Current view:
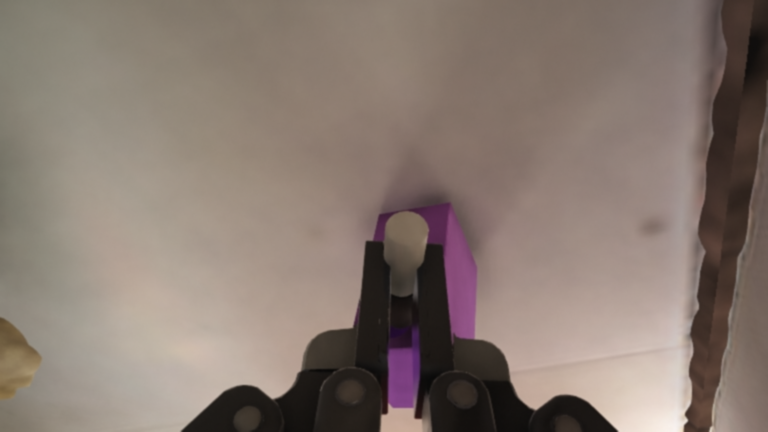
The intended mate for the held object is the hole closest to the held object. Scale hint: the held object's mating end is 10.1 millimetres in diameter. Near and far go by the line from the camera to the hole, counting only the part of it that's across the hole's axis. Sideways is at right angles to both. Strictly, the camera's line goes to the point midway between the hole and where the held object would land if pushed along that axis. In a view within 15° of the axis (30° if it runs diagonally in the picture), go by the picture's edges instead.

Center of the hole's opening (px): [394, 322]
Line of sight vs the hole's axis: 40 deg
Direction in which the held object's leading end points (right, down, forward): [0.02, 0.60, 0.80]
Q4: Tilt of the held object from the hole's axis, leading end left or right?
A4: Left
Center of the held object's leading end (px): [400, 314]
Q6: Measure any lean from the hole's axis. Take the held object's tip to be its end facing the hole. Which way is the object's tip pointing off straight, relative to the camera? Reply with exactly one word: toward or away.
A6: away
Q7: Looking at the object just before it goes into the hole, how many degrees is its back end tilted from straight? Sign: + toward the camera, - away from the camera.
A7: +19°
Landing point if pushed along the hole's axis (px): [403, 320]
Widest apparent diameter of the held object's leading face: 33 px
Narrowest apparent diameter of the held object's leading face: 30 px
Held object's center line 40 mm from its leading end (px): [401, 238]
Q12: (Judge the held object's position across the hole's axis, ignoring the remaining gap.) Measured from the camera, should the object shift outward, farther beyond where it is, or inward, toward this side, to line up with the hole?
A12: Outward
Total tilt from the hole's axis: 23 deg
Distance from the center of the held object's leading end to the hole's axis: 3 mm
